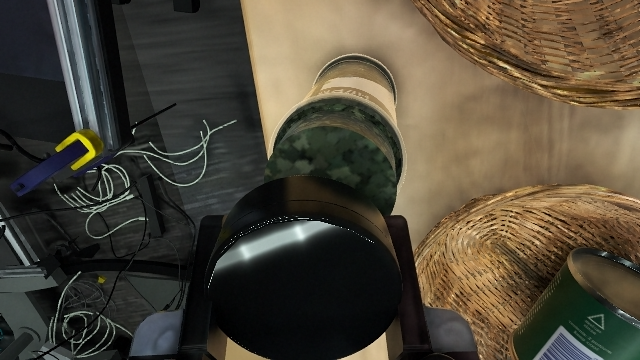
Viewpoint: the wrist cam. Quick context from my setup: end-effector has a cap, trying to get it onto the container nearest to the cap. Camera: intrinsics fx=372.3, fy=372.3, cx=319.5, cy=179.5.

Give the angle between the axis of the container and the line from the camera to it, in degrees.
29

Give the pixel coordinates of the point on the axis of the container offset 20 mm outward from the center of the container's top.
x=319, y=225

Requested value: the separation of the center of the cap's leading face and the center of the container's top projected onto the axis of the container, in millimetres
13.5

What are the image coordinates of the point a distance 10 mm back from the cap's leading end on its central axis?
x=304, y=273

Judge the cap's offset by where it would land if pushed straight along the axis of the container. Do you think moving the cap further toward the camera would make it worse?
No

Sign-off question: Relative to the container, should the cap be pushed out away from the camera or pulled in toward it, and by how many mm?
In toward the camera, 14.3 mm

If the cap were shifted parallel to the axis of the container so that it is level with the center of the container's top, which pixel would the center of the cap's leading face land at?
x=313, y=225

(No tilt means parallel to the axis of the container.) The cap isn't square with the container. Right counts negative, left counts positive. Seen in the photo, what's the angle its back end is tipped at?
-9°

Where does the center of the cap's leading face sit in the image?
x=305, y=250

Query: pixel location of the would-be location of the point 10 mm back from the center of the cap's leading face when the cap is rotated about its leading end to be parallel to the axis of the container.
x=298, y=273

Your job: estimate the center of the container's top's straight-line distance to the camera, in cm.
11.5 cm

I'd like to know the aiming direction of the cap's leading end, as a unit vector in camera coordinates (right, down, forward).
[-0.01, -0.45, 0.90]

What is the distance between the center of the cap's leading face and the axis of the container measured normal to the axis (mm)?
14.4
